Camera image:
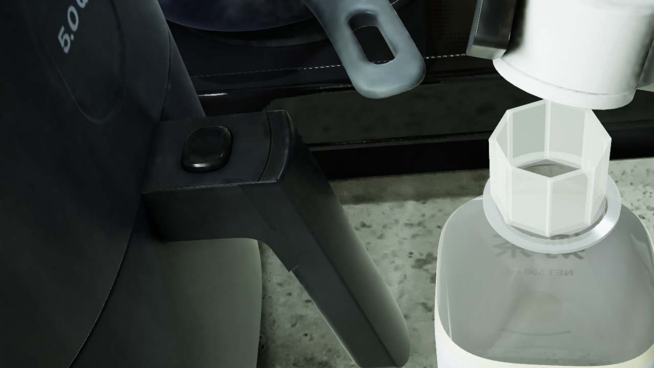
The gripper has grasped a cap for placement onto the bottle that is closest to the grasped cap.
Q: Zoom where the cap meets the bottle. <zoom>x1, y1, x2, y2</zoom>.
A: <zoom>324, 0, 654, 330</zoom>
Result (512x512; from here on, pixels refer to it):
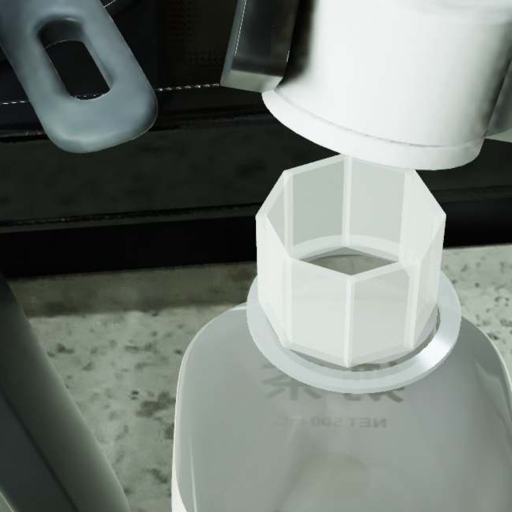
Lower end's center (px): (369, 120)
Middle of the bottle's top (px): (348, 214)
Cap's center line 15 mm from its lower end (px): (399, 22)
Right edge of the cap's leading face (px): (480, 146)
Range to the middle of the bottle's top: 20.9 cm
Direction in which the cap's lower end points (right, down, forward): [-0.14, 0.84, 0.53]
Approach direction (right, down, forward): [0.16, 0.67, 0.72]
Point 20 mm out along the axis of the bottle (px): (351, 108)
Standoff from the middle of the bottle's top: 10 mm
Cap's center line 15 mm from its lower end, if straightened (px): (372, 36)
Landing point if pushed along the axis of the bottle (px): (367, 170)
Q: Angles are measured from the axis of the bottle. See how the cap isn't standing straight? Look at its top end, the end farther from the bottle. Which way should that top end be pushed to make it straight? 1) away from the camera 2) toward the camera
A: 2
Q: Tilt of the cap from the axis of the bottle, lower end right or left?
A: Left
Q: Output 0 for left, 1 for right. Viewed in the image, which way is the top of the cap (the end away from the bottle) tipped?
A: 1
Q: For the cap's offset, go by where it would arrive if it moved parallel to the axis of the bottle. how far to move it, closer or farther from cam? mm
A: closer, 9 mm
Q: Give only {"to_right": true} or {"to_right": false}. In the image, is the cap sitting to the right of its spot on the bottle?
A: {"to_right": true}
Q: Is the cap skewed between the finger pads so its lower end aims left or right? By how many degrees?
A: Left, 2°
